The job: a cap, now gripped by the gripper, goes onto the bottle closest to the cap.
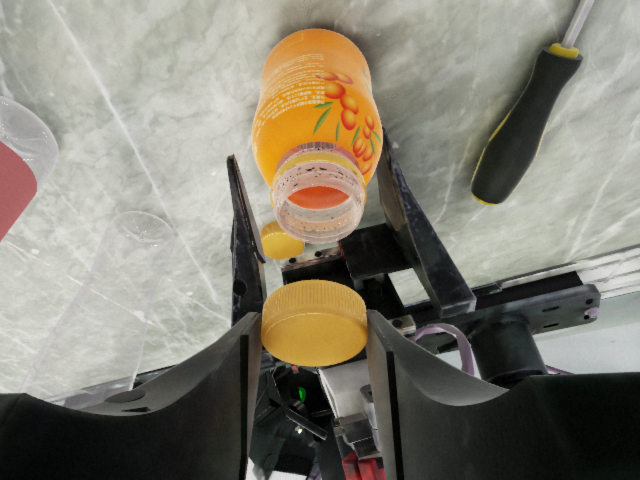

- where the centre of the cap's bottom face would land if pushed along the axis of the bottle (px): (313, 252)
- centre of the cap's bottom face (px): (314, 312)

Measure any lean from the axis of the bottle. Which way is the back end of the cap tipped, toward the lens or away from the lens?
Toward the lens

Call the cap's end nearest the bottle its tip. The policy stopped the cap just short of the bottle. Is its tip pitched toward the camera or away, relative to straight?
Its tip is pitched away from the camera.
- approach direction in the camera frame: [-0.02, -0.75, 0.66]
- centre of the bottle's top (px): (319, 216)
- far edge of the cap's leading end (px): (315, 340)

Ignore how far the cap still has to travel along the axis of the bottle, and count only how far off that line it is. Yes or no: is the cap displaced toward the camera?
No

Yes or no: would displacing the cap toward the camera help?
Yes
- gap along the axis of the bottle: 31 mm
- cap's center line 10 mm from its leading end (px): (314, 335)
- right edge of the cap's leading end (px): (365, 312)
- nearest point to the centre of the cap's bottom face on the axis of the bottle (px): (320, 278)
